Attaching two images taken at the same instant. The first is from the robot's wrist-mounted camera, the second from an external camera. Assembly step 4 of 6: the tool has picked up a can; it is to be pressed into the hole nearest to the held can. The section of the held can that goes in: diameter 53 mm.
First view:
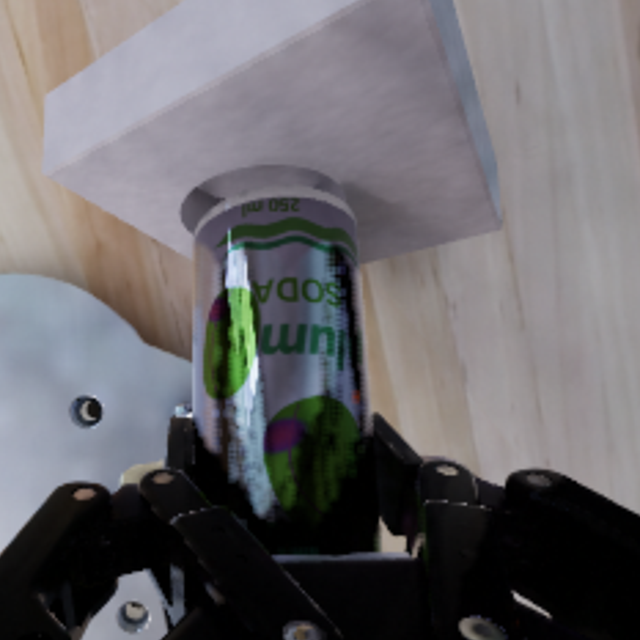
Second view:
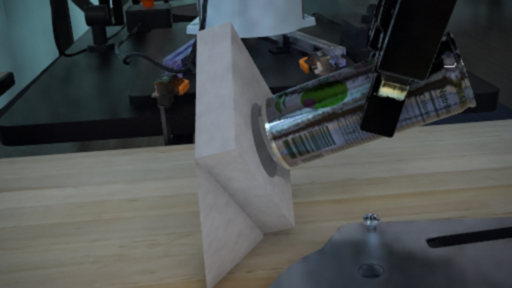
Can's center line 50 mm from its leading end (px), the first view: (277, 369)

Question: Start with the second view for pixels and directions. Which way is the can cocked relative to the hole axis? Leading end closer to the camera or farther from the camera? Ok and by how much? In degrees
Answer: Farther, 2°

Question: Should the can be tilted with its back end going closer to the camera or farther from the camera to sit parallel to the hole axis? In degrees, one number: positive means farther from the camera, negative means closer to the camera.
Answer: 2
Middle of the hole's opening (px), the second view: (264, 140)
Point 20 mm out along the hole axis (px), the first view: (262, 270)
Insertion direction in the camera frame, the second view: [-0.94, 0.23, 0.27]
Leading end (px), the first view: (272, 226)
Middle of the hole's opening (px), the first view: (261, 213)
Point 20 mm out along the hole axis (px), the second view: (291, 133)
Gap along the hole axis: 0.0048 m
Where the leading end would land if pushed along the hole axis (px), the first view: (272, 212)

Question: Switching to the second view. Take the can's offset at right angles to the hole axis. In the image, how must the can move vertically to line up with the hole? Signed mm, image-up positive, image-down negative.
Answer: -1.9 mm

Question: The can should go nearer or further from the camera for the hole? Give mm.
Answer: Nearer, 3.2 mm.

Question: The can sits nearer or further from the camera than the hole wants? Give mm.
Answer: Further, 3.2 mm.

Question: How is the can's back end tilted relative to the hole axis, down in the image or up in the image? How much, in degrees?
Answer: Up, 5°
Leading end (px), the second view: (271, 135)
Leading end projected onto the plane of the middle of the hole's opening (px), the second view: (265, 137)

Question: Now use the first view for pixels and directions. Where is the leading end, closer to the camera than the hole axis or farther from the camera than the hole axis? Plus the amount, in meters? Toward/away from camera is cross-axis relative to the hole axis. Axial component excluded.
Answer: Closer, 0.0002 m

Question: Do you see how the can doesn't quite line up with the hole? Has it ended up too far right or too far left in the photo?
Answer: It's ended up too far right.

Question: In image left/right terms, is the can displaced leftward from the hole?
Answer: No

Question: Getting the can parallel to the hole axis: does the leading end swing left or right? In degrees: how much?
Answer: Right, 1°
